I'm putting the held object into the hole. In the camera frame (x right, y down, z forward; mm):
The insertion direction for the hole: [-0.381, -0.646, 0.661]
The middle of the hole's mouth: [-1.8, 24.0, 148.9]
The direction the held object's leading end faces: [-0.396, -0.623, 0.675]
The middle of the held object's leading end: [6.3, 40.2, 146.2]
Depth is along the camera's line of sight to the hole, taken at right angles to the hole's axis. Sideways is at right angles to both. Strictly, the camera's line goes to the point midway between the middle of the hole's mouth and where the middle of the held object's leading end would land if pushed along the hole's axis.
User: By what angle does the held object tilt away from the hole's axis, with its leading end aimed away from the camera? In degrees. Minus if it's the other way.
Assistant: 1

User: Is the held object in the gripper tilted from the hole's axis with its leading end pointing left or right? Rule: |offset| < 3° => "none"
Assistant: none

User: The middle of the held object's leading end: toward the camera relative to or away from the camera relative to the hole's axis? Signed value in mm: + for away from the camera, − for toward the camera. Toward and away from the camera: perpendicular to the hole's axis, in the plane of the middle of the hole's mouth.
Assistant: 10.0
